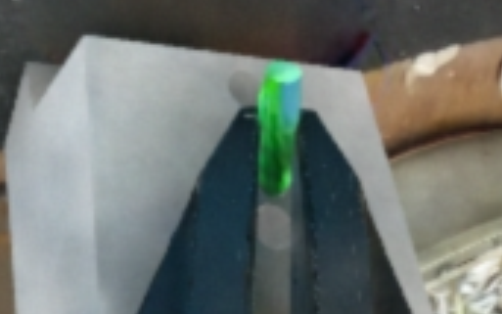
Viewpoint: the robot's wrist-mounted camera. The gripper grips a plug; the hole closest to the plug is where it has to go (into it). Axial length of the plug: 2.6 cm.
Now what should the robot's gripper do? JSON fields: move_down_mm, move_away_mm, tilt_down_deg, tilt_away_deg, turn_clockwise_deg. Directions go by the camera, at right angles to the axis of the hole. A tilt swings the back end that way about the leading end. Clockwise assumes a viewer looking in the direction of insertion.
{"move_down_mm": 6.0, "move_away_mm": 7.1, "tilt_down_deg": 30, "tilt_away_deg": 7, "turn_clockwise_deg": 0}
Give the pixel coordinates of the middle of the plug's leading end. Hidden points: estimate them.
(271, 188)
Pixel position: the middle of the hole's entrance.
(273, 226)
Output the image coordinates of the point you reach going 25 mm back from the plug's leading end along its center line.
(285, 78)
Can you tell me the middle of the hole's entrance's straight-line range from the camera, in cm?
15.1 cm
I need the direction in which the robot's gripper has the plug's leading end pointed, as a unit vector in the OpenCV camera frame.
[-0.10, 0.85, 0.52]
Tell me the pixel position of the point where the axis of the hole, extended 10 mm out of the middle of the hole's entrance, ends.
(301, 207)
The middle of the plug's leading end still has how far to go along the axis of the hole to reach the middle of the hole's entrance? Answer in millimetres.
14.6 mm
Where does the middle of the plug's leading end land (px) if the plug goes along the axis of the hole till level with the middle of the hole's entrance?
(232, 217)
